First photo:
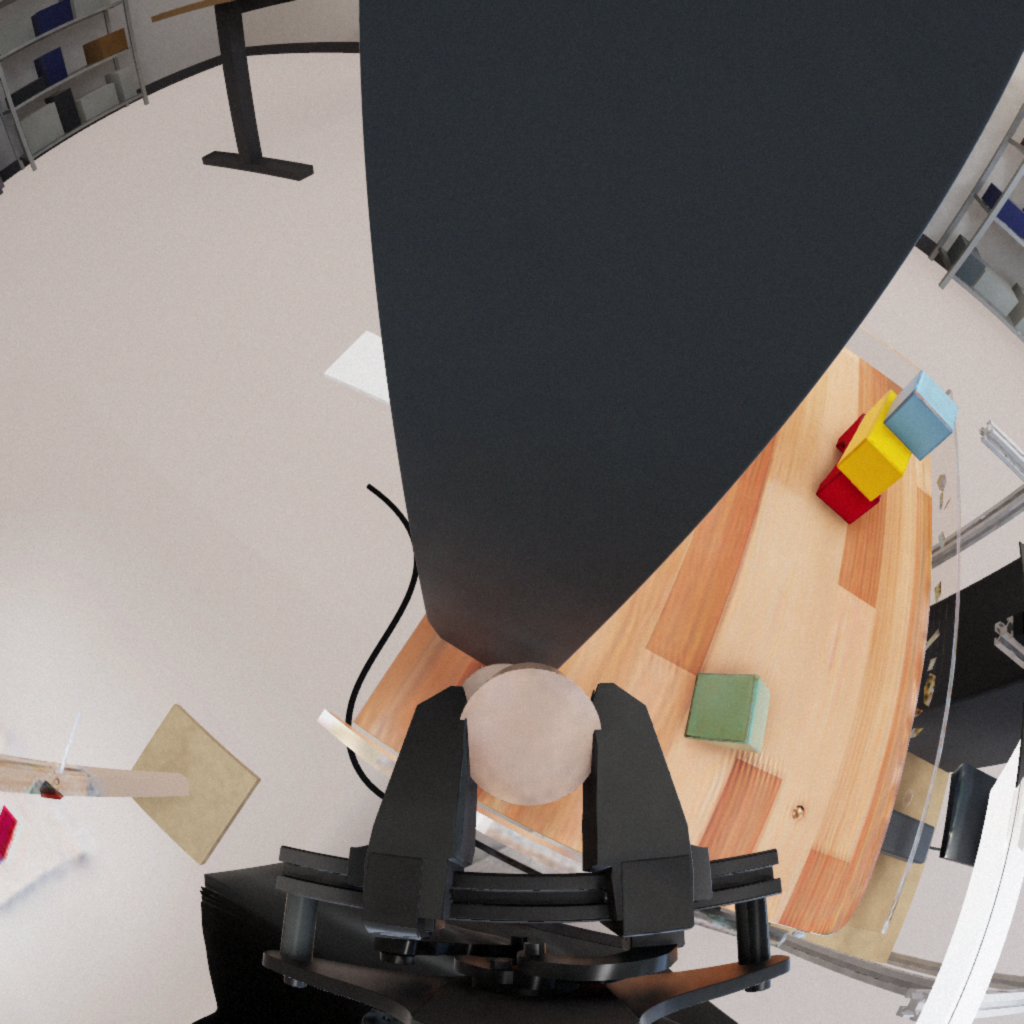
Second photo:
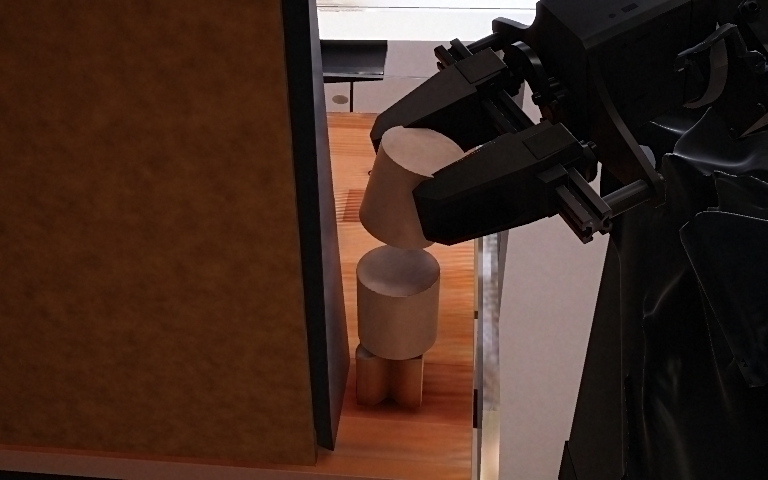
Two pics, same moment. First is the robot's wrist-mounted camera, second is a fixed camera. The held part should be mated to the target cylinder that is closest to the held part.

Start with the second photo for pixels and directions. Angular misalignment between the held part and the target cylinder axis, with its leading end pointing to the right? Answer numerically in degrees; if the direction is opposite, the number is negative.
-15

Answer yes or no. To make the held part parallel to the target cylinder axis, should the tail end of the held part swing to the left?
Yes

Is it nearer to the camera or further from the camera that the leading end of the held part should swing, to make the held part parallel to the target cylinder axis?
Nearer

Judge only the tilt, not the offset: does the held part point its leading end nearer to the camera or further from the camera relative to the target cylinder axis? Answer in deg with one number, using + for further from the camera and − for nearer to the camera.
2

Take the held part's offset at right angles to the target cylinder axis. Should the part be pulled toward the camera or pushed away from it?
pulled

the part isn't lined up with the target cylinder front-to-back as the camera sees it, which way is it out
back, away from the camera
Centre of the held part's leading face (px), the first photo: [529, 717]
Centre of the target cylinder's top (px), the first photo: [504, 712]
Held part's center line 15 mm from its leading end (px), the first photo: [529, 726]
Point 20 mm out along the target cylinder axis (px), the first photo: [511, 705]
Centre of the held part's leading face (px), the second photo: [399, 222]
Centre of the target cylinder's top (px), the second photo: [398, 268]
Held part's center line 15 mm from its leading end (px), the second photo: [411, 187]
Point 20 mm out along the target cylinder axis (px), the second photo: [399, 222]
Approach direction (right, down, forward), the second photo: [0.00, 0.80, 0.60]
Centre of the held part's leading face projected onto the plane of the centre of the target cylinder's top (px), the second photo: [398, 258]
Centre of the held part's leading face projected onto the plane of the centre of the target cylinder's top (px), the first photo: [521, 721]

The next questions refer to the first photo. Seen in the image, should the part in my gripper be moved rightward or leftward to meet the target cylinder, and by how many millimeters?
Leftward, 5.0 mm
